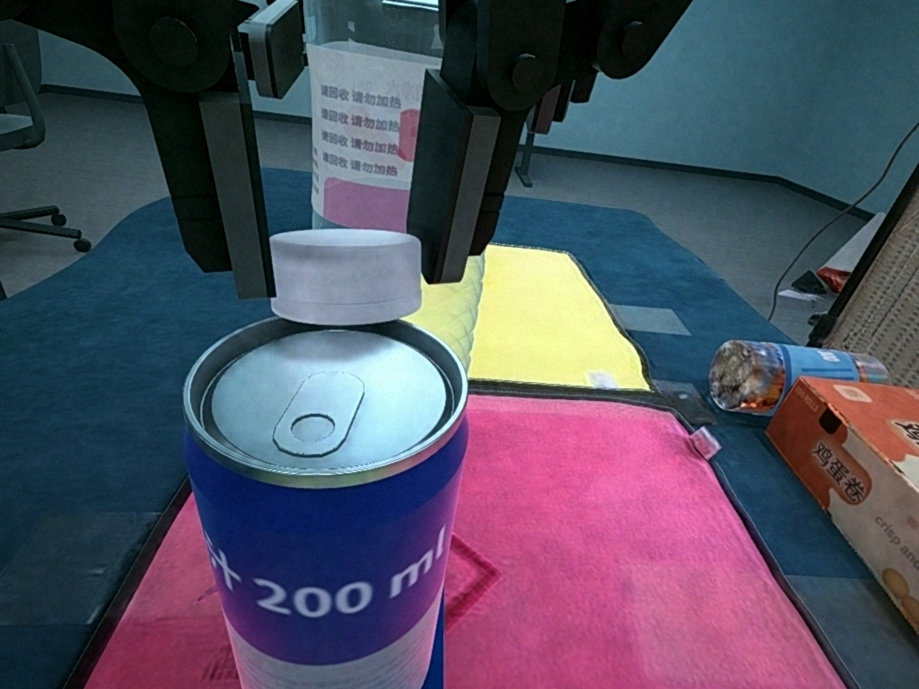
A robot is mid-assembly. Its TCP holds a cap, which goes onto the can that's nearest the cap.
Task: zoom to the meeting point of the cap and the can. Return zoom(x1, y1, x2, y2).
zoom(130, 180, 580, 630)
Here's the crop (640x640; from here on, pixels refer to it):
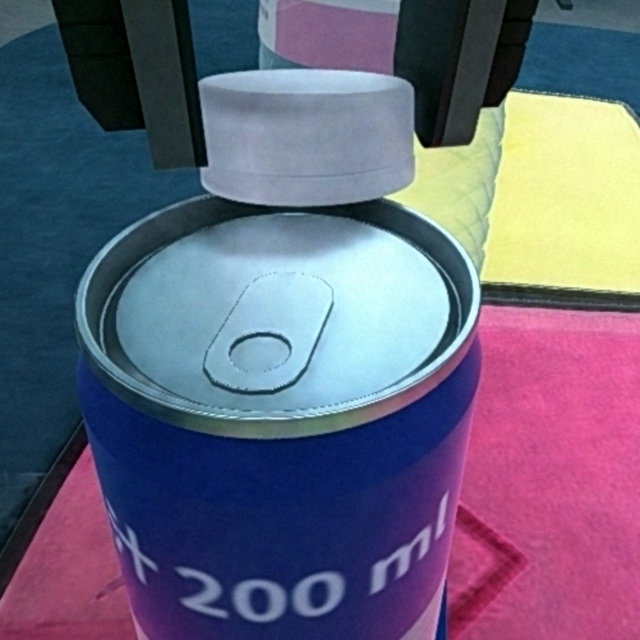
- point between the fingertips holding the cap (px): (312, 87)
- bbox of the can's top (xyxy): [113, 209, 452, 408]
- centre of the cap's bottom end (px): (311, 176)
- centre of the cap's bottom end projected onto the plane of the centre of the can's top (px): (311, 207)
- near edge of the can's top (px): (290, 409)
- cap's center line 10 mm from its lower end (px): (308, 113)
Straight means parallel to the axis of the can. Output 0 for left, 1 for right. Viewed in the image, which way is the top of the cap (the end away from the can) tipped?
0
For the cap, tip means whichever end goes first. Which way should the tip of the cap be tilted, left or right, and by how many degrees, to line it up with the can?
Left, 2 degrees
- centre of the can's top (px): (292, 289)
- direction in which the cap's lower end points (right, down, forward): [-0.03, 0.94, 0.33]
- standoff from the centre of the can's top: 6 mm
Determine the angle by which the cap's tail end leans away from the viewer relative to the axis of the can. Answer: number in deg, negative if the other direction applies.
13
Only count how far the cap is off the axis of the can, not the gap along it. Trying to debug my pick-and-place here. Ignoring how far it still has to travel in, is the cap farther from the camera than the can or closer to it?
Farther
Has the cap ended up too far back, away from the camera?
Yes
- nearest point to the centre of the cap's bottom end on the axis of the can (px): (291, 254)
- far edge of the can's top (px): (293, 208)
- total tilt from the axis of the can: 13 degrees
